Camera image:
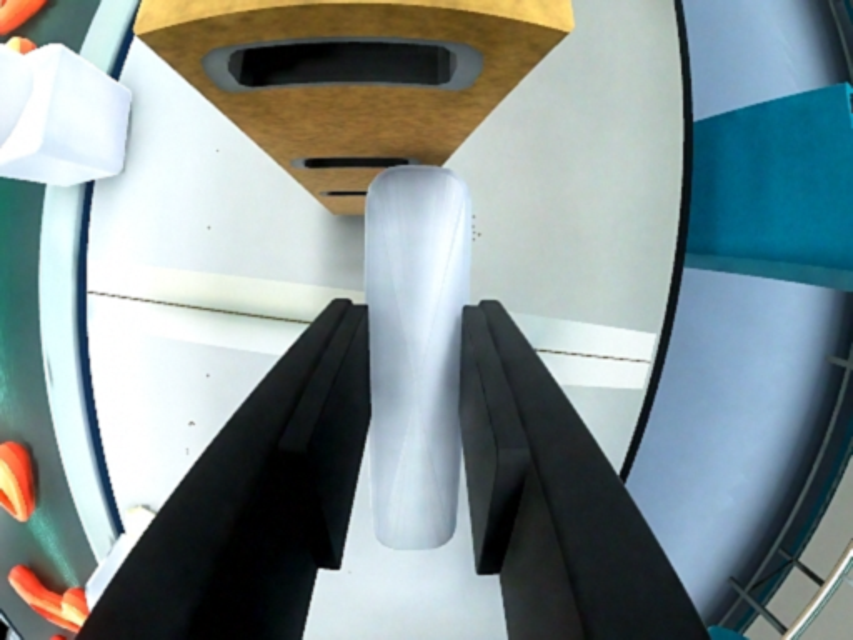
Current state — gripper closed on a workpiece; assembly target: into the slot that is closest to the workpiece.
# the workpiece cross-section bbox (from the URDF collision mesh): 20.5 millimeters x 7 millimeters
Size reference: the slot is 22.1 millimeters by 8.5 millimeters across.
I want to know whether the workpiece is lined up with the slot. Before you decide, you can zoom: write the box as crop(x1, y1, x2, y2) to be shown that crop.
crop(150, 30, 680, 560)
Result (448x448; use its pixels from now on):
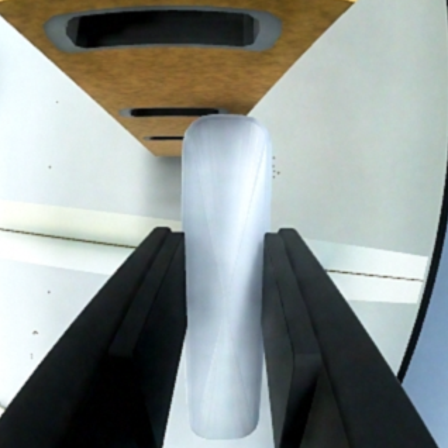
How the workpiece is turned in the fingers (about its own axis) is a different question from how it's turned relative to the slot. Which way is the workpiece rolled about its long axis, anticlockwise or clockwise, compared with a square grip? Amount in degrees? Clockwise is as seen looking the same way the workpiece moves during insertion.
Clockwise, 5 degrees
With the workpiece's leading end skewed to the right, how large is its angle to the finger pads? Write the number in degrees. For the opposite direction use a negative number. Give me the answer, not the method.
+1
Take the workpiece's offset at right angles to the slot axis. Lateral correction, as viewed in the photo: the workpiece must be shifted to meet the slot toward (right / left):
Left
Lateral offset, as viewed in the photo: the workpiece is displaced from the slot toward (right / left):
Right
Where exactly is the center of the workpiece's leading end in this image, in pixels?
(228,115)
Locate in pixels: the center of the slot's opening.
(174,112)
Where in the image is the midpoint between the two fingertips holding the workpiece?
(224,276)
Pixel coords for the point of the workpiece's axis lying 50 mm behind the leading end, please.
(224,323)
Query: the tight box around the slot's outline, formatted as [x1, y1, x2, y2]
[128, 108, 219, 116]
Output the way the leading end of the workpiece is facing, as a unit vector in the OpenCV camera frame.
[0.02, -0.99, -0.16]
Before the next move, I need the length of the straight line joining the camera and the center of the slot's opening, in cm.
7.9 cm
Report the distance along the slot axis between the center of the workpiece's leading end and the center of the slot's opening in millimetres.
1.3 mm
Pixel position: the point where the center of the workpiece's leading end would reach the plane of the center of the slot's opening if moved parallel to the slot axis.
(228,109)
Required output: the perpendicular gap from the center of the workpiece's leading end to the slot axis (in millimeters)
13.2 mm
